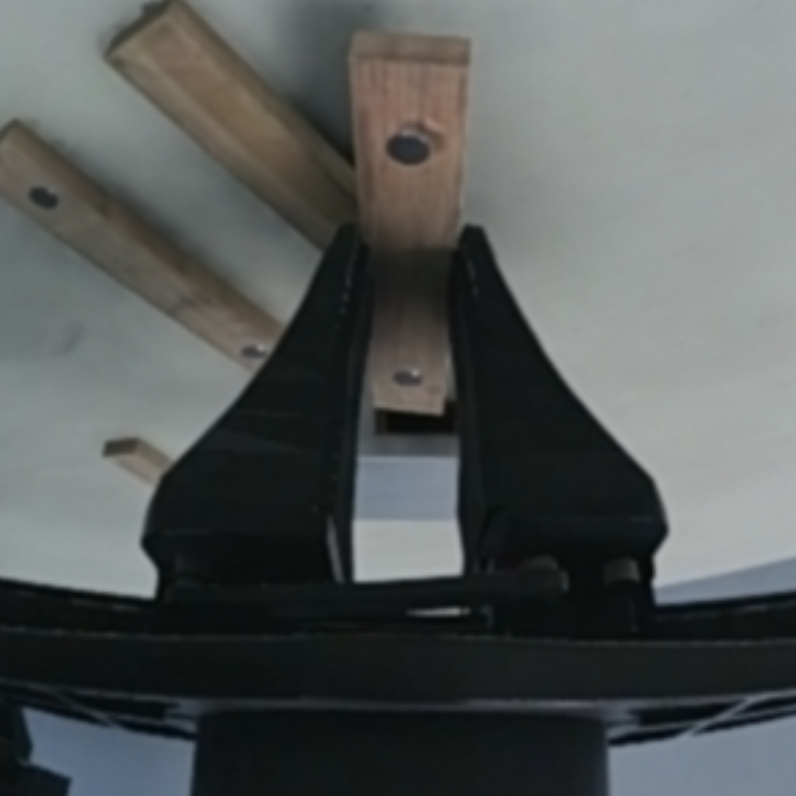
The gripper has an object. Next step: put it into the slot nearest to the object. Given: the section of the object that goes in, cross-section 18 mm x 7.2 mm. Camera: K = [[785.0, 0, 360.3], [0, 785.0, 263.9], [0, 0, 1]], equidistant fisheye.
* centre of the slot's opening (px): (421, 417)
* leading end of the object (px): (409, 398)
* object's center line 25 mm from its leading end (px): (409, 347)
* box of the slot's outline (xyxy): [383, 402, 459, 433]
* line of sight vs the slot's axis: 26 degrees
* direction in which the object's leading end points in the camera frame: [0.05, 0.61, 0.79]
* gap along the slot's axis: 6.7 mm
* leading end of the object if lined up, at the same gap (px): (421, 406)
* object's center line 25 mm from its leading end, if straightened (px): (409, 348)
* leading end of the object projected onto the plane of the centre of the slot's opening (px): (408, 410)
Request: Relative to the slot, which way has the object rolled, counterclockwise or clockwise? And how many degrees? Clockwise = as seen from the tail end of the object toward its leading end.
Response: 7 degrees clockwise
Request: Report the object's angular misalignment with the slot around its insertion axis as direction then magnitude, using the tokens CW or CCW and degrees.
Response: CW 7
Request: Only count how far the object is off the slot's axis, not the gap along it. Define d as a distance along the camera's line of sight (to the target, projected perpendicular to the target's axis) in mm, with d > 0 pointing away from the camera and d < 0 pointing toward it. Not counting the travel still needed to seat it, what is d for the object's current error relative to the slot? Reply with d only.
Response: 1.9
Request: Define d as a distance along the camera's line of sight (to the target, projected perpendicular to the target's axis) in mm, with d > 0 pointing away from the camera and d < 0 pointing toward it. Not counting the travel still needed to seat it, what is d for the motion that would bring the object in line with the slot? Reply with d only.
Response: -1.9
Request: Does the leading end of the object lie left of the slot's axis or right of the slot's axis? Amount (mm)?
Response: 3.3 mm left
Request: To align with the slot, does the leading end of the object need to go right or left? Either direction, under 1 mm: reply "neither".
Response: right
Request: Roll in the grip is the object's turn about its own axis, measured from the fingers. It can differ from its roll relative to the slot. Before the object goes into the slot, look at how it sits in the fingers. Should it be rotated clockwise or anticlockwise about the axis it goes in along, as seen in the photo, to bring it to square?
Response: It should be rotated anticlockwise.
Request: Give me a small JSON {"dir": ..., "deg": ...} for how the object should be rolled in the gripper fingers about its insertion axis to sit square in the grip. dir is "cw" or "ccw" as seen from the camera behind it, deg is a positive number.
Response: {"dir": "ccw", "deg": 7}
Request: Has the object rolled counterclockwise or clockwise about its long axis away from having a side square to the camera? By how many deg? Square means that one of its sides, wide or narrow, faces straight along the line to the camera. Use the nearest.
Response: 7 degrees clockwise
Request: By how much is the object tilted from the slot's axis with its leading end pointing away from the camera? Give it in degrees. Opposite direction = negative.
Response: 0
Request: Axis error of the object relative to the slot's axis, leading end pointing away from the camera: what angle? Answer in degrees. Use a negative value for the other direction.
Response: 0
